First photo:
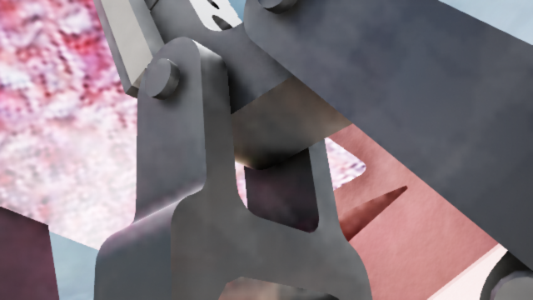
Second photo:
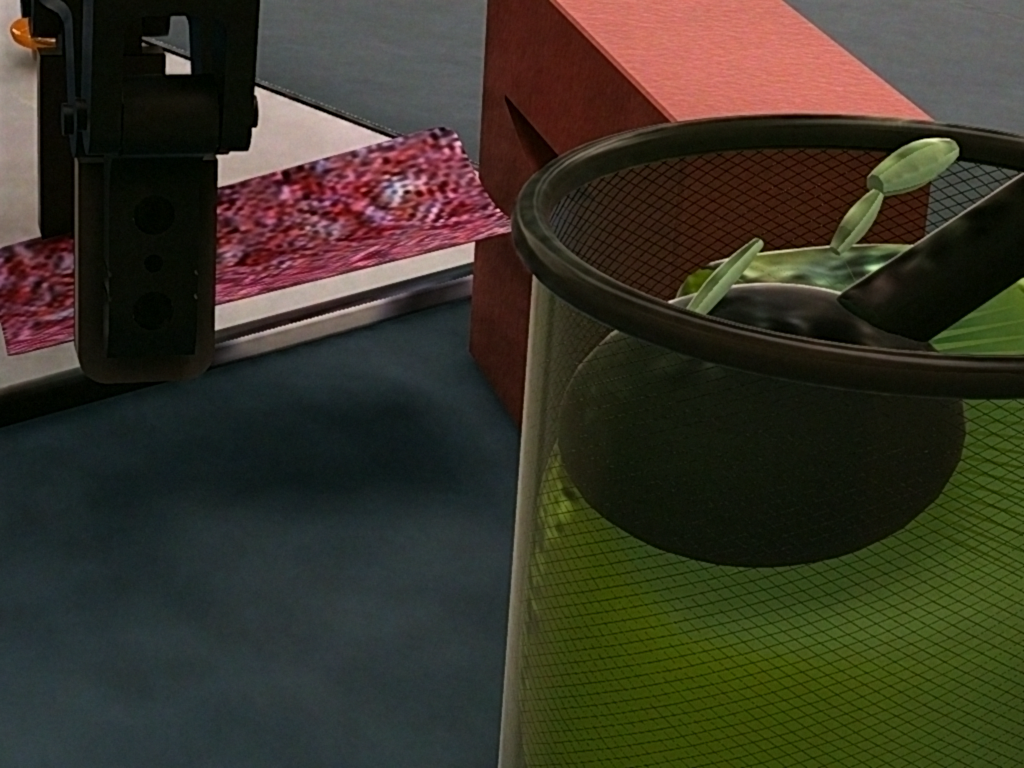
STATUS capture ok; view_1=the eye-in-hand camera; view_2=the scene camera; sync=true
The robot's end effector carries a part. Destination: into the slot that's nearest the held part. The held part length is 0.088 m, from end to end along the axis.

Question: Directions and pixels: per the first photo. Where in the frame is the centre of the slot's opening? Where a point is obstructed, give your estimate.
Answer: [322, 246]
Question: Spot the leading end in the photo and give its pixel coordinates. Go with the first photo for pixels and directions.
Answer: [293, 229]
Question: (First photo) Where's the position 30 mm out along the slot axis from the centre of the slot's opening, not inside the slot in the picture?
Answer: [245, 224]
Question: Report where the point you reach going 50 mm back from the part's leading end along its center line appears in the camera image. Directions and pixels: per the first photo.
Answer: [131, 145]
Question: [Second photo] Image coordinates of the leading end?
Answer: [491, 188]
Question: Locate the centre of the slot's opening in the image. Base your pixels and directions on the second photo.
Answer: [546, 166]
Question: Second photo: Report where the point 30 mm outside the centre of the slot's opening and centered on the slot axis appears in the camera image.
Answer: [379, 172]
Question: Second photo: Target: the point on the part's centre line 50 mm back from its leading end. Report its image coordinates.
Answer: [214, 260]
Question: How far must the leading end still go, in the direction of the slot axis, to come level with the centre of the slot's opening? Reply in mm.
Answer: 9.9 mm
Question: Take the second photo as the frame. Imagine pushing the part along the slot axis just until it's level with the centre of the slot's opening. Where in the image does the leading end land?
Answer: [545, 186]
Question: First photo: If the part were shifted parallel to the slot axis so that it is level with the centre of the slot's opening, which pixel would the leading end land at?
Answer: [315, 236]
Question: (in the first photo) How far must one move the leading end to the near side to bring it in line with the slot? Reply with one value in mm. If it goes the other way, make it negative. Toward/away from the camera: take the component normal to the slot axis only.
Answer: 3.0
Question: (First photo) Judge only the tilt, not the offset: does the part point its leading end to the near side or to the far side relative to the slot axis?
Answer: near side
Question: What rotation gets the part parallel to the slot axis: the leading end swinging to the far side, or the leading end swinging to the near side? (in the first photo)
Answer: far side
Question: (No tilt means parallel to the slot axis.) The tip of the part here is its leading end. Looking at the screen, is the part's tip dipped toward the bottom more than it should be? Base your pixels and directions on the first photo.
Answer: Yes
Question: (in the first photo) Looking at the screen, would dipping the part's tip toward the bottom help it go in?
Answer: No
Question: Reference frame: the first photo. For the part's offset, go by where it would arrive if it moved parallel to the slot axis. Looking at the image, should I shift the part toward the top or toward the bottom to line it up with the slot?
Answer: Shift it toward the bottom of the image.
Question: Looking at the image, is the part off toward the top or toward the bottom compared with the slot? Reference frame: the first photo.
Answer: It's off toward the top of the image.
